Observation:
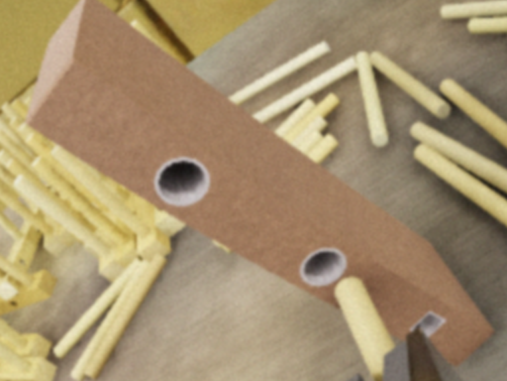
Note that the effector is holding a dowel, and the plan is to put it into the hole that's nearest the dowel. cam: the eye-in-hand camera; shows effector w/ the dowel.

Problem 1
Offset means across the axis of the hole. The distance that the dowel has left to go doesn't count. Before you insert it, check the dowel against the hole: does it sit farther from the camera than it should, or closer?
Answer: Farther

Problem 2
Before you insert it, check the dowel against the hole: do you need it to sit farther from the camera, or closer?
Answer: Closer

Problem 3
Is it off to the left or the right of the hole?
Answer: right

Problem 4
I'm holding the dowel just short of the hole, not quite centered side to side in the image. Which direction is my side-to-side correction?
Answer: Leftward.
